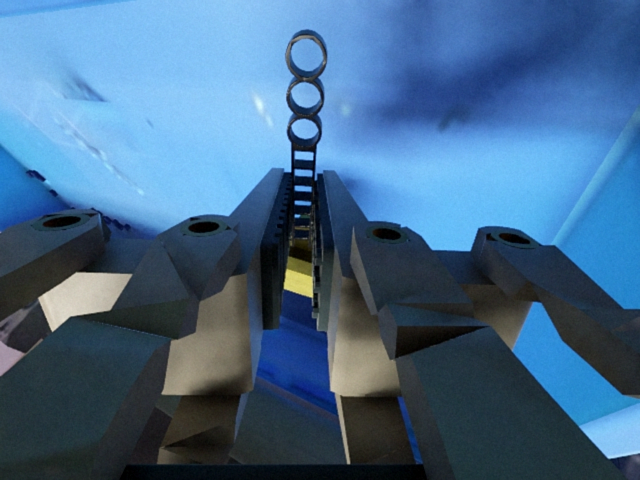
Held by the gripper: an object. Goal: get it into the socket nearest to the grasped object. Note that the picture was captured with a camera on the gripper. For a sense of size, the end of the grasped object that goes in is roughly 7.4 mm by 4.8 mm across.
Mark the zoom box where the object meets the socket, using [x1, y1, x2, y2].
[230, 160, 350, 280]
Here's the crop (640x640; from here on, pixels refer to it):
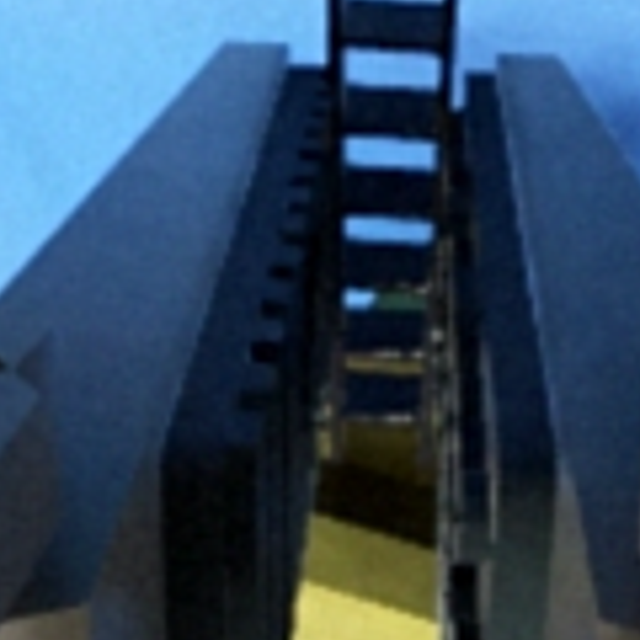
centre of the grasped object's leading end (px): [381, 441]
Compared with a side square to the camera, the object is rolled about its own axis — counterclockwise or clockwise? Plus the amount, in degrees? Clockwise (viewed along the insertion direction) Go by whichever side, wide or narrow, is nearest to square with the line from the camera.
3 degrees clockwise
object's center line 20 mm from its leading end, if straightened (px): [383, 331]
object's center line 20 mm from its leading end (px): [387, 224]
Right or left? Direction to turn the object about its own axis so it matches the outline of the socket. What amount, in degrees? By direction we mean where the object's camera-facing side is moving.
14 degrees left
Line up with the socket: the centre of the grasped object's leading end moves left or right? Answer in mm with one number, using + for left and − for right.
0.3
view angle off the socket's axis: 19 degrees
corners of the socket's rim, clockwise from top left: [316, 378], [479, 428], [438, 553], [271, 501]
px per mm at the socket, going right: 13.5
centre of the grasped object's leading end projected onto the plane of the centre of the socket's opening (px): [380, 458]
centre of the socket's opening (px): [376, 464]
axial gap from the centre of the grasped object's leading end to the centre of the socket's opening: 3.6 mm
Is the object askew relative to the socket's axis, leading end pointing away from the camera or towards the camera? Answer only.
towards
